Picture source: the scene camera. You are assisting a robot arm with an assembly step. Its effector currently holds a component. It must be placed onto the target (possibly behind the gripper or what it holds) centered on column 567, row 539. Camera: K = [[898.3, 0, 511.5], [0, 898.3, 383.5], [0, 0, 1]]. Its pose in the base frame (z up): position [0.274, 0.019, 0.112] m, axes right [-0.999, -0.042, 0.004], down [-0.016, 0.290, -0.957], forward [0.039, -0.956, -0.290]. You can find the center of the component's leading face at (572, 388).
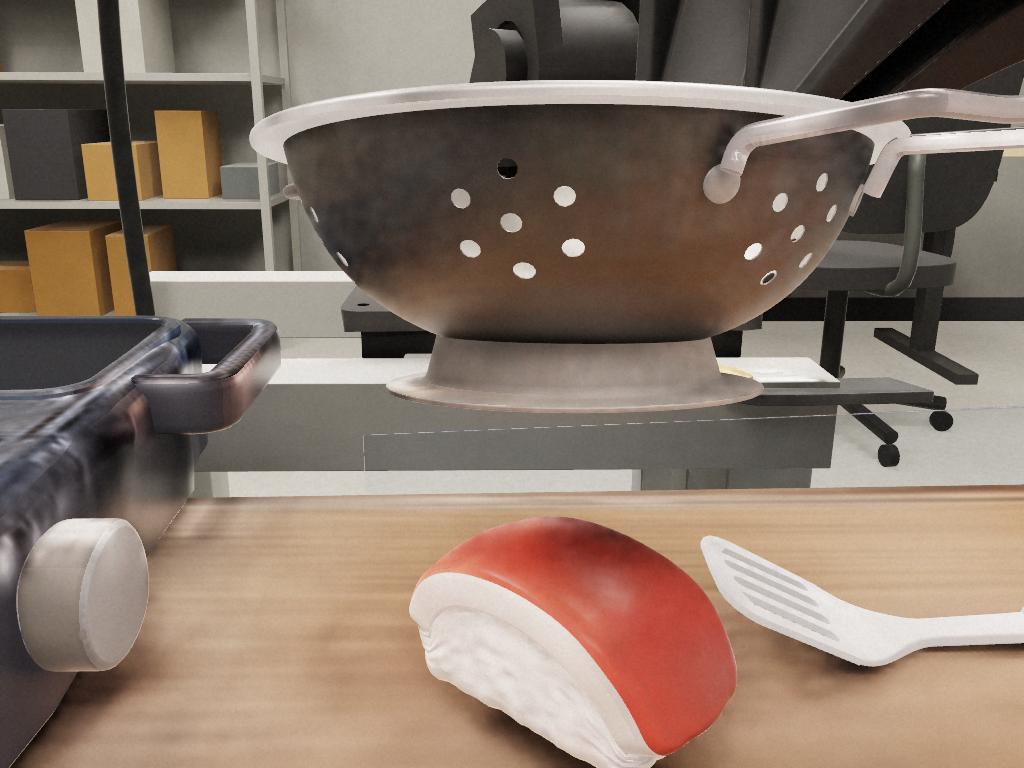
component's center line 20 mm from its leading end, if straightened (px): (575, 266)
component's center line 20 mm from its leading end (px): (573, 264)
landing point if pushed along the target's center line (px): (568, 545)
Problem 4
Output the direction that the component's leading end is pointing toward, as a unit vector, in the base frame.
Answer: [-0.01, 0.18, -0.98]
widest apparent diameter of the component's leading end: 377 px
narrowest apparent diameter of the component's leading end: 46 px
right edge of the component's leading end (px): (759, 390)
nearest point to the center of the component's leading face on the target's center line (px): (571, 383)
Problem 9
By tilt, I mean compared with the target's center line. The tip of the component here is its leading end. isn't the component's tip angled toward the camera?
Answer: yes
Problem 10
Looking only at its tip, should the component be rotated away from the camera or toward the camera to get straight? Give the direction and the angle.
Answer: Away from the camera, 10°
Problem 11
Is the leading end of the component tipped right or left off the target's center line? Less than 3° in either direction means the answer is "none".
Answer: none
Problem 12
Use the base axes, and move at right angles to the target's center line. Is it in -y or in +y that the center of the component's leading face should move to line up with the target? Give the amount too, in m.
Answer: 0.0024 m -y
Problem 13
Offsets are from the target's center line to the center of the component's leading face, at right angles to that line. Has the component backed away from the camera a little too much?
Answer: No
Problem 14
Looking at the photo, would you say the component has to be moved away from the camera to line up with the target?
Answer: Yes
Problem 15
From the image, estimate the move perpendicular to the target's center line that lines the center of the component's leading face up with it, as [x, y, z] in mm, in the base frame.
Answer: [0.1, -2.4, 0.0]
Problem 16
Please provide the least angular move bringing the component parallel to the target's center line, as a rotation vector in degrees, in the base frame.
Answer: [-10, 0, 0]
